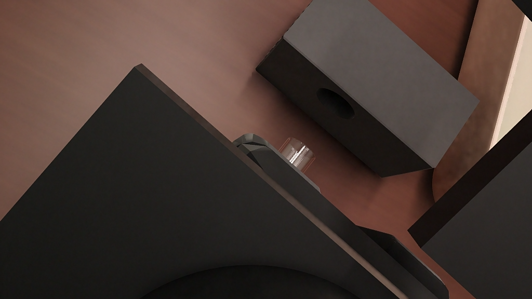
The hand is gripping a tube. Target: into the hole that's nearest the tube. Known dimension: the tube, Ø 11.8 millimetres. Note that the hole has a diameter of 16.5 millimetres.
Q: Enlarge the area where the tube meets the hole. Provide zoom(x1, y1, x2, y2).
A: zoom(250, 60, 380, 190)
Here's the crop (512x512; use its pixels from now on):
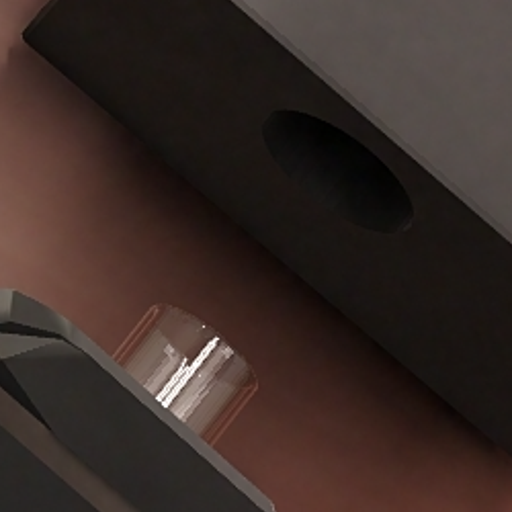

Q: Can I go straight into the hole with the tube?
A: Yes. It's lined up and straight, so slide it straight in.
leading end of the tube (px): (204, 347)
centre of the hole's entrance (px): (336, 172)
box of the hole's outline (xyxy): [261, 109, 413, 233]
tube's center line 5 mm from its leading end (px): (170, 390)
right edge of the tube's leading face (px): (257, 388)
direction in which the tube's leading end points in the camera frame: [0.61, -0.75, 0.26]
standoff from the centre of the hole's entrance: 21 mm
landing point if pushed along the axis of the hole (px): (337, 172)
